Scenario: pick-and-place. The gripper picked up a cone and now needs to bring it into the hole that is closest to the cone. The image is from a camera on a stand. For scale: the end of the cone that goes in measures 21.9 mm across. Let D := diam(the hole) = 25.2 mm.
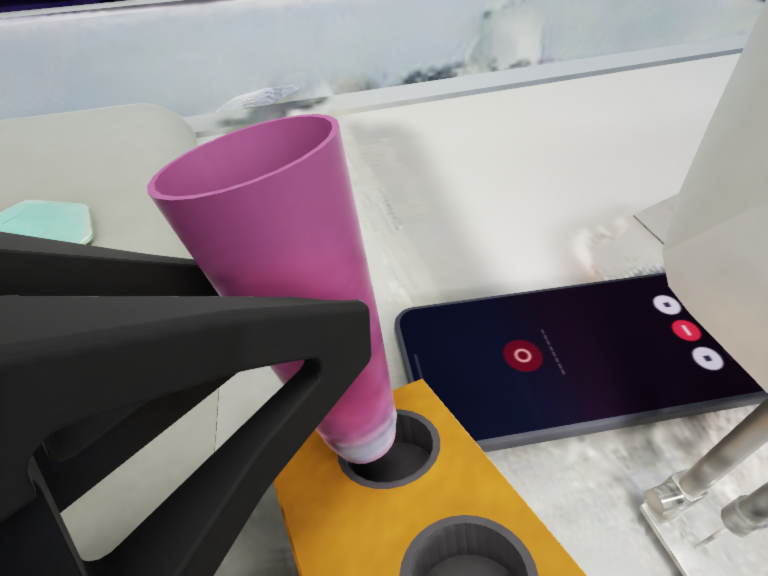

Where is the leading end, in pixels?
(366, 437)

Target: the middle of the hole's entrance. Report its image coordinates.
(388, 445)

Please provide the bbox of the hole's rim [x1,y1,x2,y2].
[344, 414, 432, 482]

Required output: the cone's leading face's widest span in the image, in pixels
64 px

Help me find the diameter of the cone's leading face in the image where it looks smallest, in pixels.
50 px

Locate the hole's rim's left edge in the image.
(344, 455)

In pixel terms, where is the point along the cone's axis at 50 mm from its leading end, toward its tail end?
(306, 299)

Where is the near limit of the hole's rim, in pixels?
(396, 480)

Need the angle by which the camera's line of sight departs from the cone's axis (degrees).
41°

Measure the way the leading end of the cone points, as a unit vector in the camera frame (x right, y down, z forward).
[0.24, 0.79, 0.56]

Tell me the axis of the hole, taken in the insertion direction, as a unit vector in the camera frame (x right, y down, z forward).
[0.15, 0.87, 0.47]

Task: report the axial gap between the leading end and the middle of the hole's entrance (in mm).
4 mm

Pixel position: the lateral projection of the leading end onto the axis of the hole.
(386, 434)

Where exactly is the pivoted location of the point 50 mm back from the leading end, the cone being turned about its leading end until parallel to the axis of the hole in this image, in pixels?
(330, 280)

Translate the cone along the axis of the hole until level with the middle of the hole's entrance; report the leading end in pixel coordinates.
(368, 448)

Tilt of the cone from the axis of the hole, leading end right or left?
right

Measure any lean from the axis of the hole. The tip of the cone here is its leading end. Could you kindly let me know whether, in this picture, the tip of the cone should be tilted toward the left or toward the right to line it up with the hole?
The tip should be tilted toward the left.

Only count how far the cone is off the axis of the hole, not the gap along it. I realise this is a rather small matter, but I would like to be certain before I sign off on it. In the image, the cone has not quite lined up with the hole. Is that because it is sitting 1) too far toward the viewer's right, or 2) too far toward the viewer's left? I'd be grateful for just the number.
2

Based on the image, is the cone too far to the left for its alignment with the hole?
Yes

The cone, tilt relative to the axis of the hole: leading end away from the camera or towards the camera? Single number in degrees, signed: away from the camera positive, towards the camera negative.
6

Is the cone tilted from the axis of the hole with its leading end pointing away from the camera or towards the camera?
away
